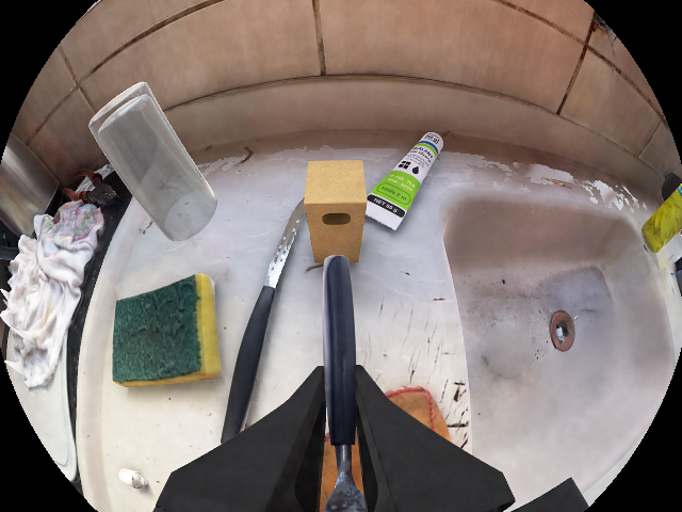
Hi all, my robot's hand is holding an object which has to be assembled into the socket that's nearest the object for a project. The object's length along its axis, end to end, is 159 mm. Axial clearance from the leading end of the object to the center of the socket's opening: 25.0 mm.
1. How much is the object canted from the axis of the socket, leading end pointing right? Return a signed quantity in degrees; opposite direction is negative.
-1
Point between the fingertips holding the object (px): (339, 376)
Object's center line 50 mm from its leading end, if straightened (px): (337, 360)
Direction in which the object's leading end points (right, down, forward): [-0.03, -0.87, 0.49]
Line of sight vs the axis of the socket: 53°
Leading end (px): (336, 256)
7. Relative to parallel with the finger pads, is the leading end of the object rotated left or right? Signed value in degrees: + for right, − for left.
0
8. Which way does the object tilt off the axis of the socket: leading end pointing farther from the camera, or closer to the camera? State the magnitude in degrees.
Farther, 1°
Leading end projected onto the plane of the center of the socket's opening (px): (335, 217)
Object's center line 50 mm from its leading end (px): (339, 359)
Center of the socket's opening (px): (336, 219)
